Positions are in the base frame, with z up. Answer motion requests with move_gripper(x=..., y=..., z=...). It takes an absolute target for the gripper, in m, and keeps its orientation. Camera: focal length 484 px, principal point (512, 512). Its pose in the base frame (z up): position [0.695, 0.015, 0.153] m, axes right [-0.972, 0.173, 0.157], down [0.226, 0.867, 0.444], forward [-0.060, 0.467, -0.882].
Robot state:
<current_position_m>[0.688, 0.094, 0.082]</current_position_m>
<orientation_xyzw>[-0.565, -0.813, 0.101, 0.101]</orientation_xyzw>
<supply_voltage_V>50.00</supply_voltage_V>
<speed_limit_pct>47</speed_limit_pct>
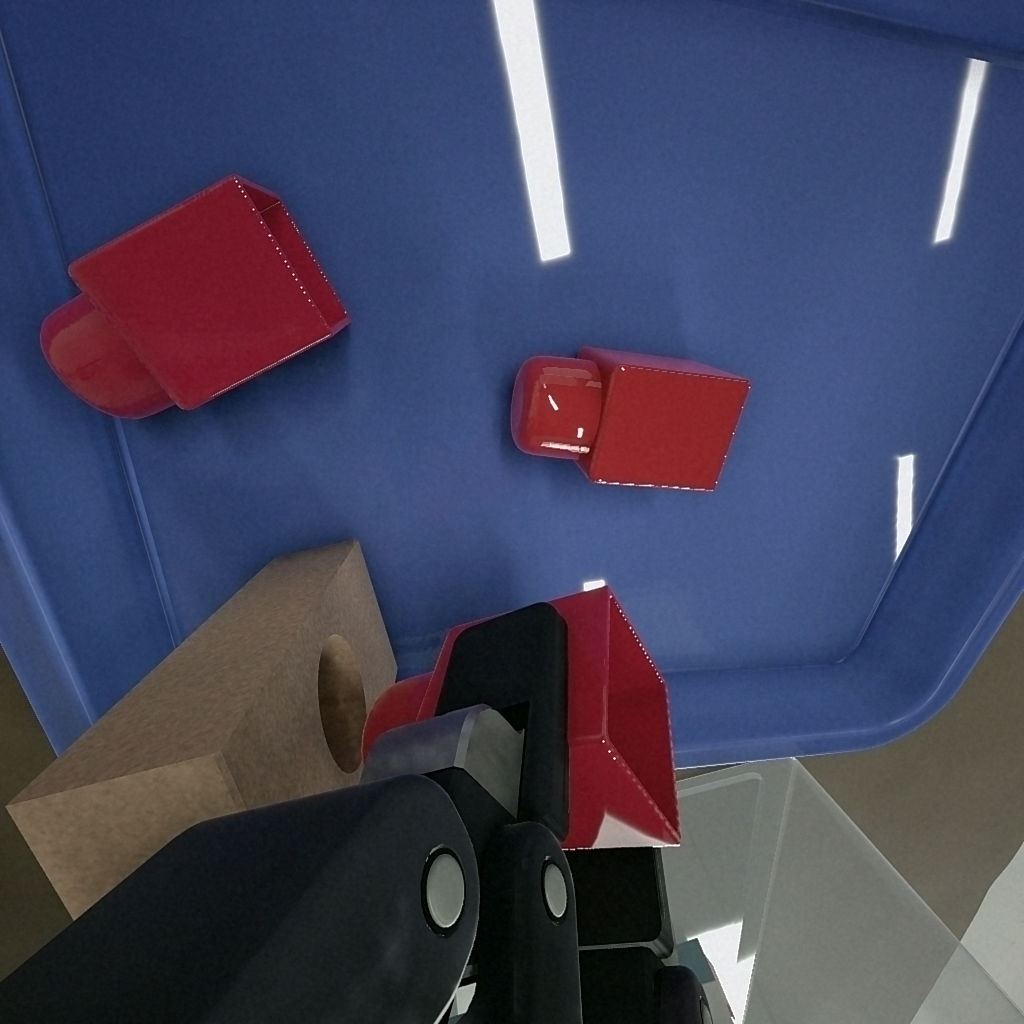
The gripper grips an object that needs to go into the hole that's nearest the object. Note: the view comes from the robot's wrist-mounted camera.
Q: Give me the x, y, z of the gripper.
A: [0.688, 0.094, 0.082]
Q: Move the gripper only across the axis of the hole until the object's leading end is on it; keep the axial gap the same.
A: move_gripper(x=0.688, y=0.090, z=0.069)
